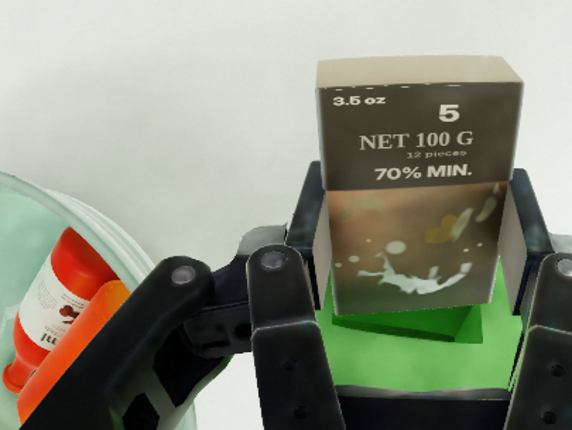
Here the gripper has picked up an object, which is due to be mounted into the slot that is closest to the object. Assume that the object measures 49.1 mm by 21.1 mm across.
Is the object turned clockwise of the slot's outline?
No.
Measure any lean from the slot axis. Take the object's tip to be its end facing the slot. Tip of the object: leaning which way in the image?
Right
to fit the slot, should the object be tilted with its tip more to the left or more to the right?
left
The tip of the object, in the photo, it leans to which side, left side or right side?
right
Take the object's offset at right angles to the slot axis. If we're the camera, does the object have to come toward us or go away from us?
toward us
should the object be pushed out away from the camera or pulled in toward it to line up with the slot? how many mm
pulled in toward the camera, 1.1 mm
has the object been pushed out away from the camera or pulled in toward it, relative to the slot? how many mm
pushed out away from the camera, 1.1 mm
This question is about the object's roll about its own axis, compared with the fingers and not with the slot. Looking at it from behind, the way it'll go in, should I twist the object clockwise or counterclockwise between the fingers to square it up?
clockwise
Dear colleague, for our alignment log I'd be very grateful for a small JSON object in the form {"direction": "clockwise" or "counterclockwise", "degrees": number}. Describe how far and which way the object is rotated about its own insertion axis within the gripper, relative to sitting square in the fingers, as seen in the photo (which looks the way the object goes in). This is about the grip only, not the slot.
{"direction": "counterclockwise", "degrees": 8}
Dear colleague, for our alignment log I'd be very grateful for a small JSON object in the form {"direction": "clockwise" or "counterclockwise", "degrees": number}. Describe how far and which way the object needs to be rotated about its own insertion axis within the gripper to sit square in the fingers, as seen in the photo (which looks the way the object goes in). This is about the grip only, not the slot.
{"direction": "clockwise", "degrees": 8}
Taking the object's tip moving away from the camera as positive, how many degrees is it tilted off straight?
-5°
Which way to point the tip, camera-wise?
Away from the camera.
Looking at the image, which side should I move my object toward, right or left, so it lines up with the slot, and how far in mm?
Right, 2.4 mm
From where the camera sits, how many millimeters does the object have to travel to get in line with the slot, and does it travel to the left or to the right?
2.4 mm, to the right
